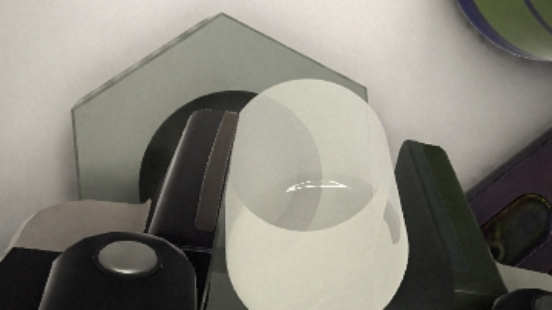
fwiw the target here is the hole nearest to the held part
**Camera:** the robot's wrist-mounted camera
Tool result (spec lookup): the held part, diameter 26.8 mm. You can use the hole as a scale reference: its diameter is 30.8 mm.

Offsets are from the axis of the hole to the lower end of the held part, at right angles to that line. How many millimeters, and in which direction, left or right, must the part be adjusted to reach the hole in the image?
11.1 mm, left

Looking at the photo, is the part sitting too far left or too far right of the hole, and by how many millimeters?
Too far right, 11.1 mm

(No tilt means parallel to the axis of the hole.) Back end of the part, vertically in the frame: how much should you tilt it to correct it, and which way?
12°, up

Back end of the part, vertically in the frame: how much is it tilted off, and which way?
12°, down

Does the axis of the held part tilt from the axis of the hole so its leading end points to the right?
yes

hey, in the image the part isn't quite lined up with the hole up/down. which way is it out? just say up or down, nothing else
up

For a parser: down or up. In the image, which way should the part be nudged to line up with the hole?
down

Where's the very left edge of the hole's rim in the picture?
(138, 187)

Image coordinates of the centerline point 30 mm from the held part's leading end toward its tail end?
(316, 239)

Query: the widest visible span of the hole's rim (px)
187 px

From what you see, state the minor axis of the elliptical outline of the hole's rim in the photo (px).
178 px

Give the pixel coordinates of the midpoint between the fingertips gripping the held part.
(308, 191)

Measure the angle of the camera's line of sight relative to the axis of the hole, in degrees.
13 degrees

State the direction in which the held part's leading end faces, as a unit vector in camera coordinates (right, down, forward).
[-0.10, -0.28, 0.95]

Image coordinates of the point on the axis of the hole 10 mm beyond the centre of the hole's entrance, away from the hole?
(244, 192)

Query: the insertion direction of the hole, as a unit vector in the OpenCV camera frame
[-0.31, -0.07, 0.95]

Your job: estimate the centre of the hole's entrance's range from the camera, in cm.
12.6 cm

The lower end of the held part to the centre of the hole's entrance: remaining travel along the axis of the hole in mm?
Unclear when looking along the axis: roughly 0 to 10 mm. A side view would settle it.

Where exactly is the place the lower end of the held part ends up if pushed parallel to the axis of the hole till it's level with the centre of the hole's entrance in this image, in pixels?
(298, 153)

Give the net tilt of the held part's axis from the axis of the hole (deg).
17 degrees
